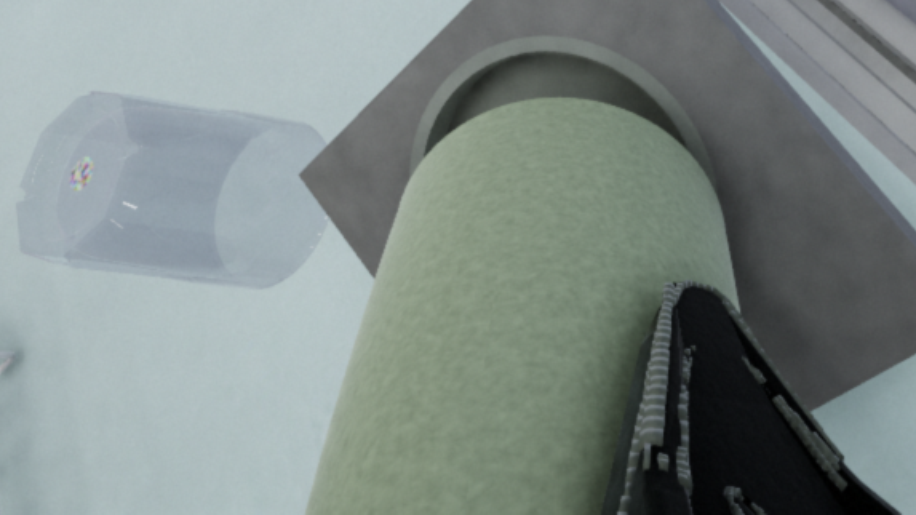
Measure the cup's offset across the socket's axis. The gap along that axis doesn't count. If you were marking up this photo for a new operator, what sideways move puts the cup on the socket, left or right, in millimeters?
Left, 8.7 mm
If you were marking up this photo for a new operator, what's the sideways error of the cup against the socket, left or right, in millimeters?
Right, 8.7 mm
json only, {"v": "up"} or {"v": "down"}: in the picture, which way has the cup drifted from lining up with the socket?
{"v": "down"}
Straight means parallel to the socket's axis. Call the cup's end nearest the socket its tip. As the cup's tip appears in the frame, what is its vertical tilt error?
Tip tilted up
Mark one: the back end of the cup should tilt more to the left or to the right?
left
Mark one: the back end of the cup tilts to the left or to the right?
right
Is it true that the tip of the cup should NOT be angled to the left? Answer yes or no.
yes
